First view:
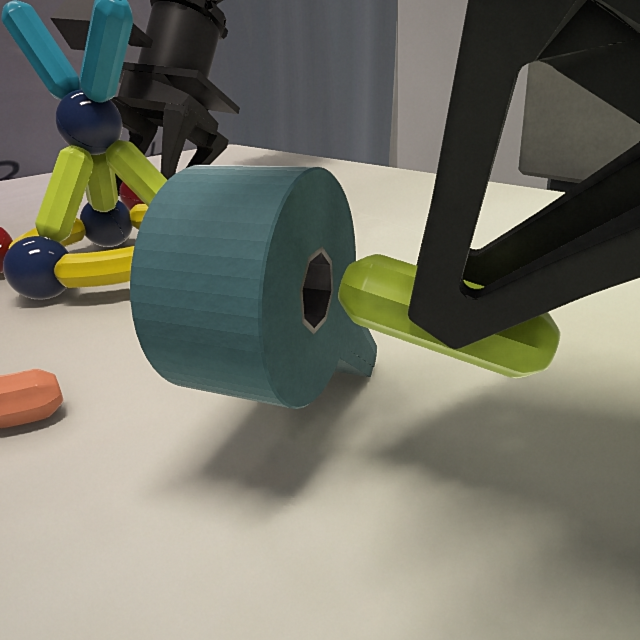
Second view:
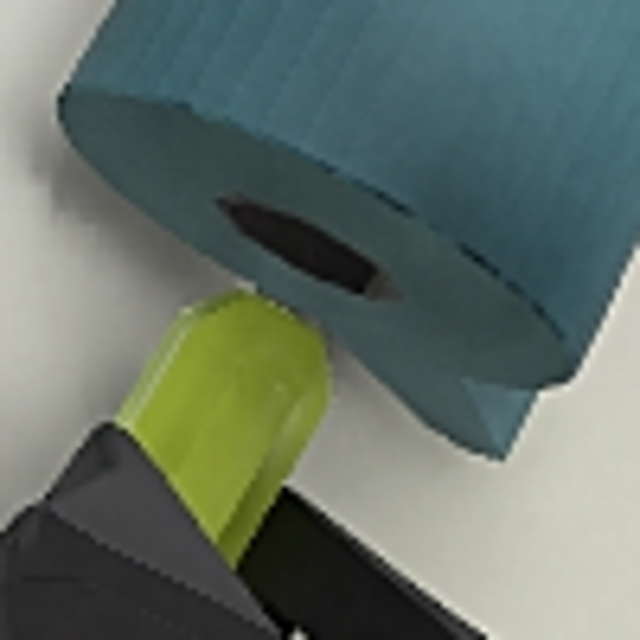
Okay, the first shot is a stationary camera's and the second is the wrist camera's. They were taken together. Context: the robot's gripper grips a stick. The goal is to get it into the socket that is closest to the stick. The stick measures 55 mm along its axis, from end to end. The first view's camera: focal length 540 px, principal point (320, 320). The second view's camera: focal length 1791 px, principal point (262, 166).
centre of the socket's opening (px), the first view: (317, 290)
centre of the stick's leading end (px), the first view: (345, 281)
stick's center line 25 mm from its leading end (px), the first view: (435, 311)
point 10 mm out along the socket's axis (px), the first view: (352, 294)
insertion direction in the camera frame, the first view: [-0.92, -0.12, 0.37]
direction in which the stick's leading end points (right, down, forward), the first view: [-0.92, -0.32, 0.22]
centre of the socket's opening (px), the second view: (307, 249)
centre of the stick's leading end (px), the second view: (282, 310)
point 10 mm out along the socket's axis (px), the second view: (266, 326)
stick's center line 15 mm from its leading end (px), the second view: (213, 428)
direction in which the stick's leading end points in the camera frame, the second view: [0.51, -0.86, 0.01]
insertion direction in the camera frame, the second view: [0.47, -0.85, 0.26]
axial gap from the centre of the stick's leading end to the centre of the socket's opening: 0.8 cm
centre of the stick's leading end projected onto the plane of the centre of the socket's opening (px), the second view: (316, 246)
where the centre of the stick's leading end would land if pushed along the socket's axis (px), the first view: (316, 279)
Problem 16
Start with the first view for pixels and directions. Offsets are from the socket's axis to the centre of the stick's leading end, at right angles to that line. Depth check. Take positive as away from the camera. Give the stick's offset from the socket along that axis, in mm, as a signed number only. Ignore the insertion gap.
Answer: -2
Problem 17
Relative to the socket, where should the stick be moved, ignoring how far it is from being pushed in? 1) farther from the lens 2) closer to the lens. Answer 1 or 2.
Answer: 1
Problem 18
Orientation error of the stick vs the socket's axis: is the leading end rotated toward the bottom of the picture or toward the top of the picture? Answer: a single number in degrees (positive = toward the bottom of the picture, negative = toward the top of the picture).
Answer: -12
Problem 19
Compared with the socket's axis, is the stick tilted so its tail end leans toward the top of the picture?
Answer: no
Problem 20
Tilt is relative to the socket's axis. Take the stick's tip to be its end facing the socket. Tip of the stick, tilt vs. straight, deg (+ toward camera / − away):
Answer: 8°
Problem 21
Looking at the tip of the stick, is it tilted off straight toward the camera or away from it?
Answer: Toward
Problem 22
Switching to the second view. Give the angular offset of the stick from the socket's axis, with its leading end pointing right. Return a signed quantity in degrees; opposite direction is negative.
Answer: 2
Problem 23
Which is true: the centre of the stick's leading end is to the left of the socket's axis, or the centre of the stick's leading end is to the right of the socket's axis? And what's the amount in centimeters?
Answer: 0.1 cm right
